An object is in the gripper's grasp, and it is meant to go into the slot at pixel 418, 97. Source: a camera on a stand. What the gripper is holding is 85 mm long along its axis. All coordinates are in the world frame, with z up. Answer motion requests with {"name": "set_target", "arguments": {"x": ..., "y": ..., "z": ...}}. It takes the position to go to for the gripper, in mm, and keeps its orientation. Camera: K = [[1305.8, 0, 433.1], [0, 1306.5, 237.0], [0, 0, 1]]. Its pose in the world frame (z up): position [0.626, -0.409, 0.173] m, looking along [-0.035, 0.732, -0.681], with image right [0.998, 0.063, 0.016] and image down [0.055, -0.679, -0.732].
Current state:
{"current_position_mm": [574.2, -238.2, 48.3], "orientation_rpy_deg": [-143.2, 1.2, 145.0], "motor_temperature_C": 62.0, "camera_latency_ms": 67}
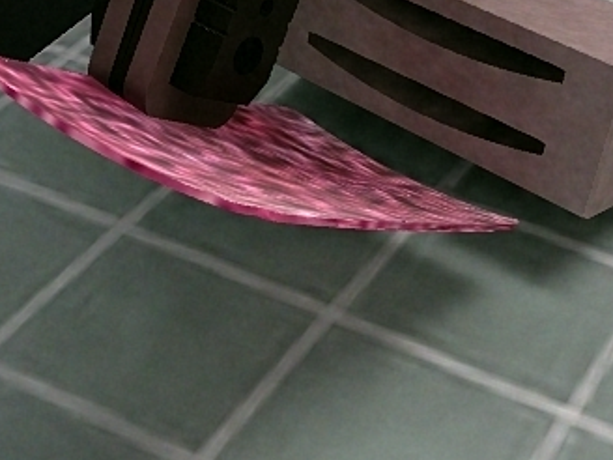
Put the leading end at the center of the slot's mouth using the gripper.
{"name": "set_target", "arguments": {"x": 576.7, "y": -228.1, "z": 58.2}}
